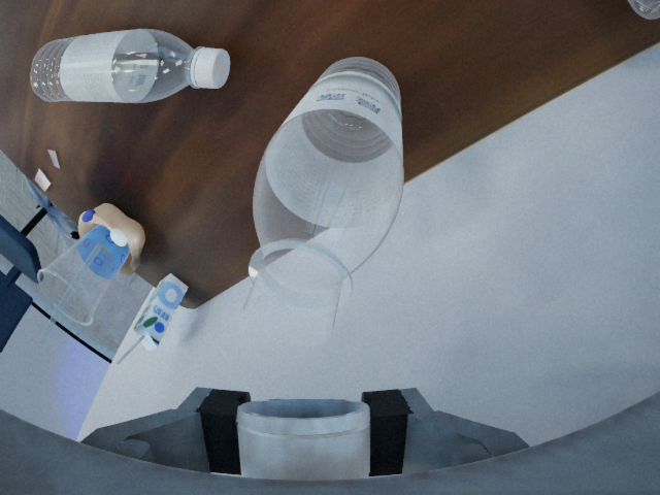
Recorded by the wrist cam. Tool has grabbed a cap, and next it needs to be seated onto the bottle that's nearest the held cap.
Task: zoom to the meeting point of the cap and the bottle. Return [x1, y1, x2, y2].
[170, 115, 550, 495]
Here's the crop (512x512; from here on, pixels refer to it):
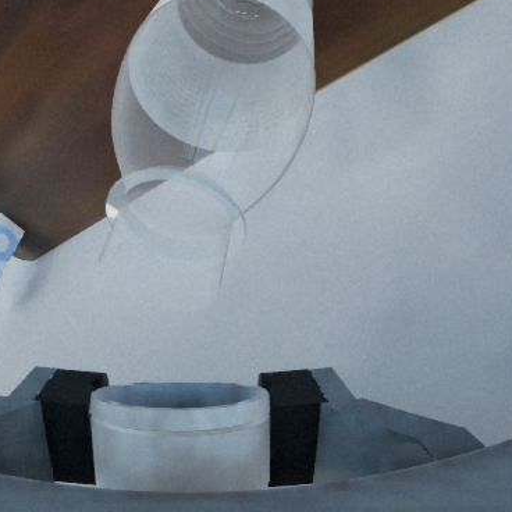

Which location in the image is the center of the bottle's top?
(173, 227)

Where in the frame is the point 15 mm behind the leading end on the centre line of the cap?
(182, 471)

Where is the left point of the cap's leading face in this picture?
(91, 391)

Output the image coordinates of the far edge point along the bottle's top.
(166, 264)

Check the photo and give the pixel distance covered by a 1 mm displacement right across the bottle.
4.4

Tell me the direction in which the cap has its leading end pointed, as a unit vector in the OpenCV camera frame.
[-0.02, -0.95, 0.32]

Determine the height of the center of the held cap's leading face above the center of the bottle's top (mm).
38 mm

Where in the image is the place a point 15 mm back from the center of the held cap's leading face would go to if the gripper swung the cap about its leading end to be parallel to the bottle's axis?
(161, 474)

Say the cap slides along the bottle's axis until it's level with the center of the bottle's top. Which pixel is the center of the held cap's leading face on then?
(216, 227)

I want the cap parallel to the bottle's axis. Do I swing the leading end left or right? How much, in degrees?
right, 15.0°

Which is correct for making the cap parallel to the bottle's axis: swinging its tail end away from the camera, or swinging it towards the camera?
towards

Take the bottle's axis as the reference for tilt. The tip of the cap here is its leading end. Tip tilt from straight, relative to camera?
24.9° toward the camera.

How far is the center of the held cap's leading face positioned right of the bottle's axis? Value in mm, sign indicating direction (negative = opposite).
9

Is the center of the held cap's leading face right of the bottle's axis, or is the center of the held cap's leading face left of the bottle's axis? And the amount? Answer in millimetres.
right, 9 mm

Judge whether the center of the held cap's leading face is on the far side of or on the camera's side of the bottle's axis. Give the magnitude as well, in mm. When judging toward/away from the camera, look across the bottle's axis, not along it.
camera's side, 4 mm

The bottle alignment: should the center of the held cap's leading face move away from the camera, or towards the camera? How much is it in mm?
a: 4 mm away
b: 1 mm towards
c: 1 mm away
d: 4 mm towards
a
